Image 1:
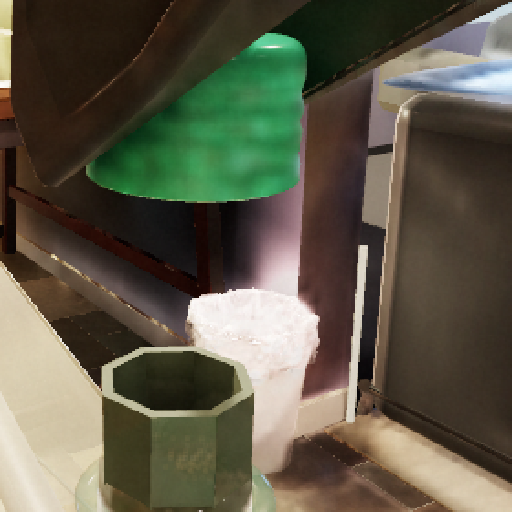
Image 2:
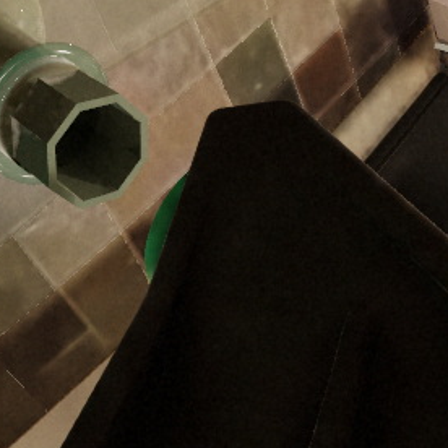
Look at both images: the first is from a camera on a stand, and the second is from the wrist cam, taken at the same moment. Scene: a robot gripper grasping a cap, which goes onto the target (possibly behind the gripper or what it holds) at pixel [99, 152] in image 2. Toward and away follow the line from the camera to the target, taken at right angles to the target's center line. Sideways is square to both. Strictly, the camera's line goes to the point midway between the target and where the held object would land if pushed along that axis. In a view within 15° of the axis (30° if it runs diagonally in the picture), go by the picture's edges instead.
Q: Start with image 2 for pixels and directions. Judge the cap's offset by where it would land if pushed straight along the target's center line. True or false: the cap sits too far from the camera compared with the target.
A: True
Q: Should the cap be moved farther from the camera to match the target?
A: No
